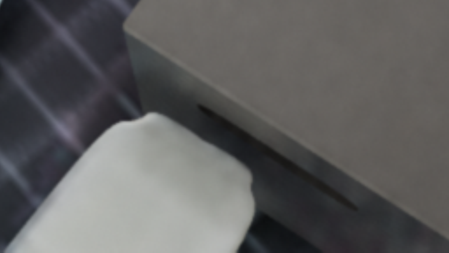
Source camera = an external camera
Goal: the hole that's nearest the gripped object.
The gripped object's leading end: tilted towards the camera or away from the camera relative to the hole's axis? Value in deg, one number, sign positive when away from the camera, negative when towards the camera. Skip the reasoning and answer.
15

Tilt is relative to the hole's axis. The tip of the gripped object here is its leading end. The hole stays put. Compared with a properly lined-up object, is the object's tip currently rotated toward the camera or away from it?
The tip is rotated 15° away from the camera.
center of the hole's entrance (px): [277, 157]
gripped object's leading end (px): [204, 140]
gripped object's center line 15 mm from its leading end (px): [142, 223]
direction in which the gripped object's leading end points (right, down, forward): [0.54, -0.67, 0.51]
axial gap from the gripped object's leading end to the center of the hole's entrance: 3.5 mm
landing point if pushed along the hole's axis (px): [218, 119]
